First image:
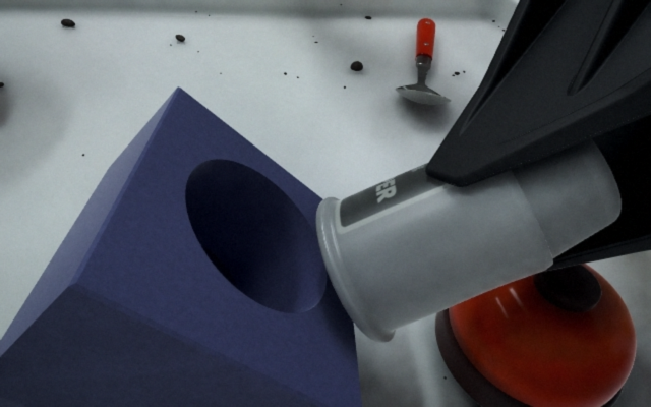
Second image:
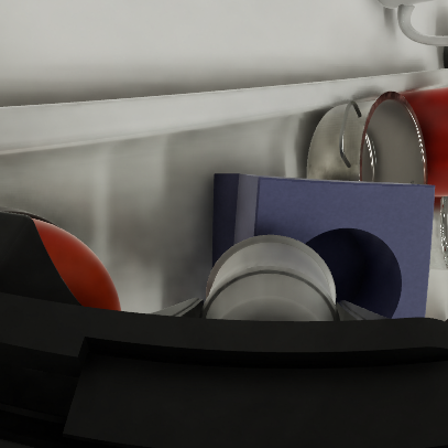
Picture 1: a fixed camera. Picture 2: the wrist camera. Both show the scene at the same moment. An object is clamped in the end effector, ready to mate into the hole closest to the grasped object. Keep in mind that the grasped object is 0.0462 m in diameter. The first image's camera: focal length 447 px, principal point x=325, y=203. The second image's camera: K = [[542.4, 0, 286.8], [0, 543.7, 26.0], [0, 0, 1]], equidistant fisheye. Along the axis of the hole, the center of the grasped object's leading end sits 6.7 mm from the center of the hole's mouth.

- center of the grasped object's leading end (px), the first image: x=353, y=269
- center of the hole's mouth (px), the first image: x=263, y=230
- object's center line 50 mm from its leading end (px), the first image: x=515, y=200
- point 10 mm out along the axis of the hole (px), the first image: x=287, y=210
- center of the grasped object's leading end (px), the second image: x=270, y=296
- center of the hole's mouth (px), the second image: x=343, y=290
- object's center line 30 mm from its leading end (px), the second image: x=270, y=316
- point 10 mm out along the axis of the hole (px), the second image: x=352, y=296
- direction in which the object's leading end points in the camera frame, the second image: [-0.02, 0.27, 0.96]
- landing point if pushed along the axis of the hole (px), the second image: x=266, y=291
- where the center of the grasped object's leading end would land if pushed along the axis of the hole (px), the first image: x=337, y=280
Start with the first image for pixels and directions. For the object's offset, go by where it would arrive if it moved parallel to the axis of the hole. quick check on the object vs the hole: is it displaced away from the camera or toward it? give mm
away from the camera, 17.4 mm
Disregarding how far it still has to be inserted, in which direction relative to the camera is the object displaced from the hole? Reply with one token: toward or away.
away
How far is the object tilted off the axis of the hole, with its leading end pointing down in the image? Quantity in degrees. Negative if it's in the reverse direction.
-12
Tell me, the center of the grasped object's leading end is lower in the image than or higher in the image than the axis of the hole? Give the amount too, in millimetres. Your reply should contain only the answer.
lower, 24.6 mm
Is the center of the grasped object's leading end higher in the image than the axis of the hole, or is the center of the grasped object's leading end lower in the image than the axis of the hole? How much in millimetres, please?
lower, 24.6 mm
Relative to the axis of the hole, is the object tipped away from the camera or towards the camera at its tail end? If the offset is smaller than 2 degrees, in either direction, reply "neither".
away
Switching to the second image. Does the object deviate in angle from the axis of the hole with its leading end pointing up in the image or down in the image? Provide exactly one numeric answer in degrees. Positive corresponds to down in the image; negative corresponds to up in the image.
2
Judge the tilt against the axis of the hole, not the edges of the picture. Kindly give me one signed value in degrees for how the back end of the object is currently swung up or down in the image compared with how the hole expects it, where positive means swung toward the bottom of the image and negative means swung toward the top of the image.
-2°
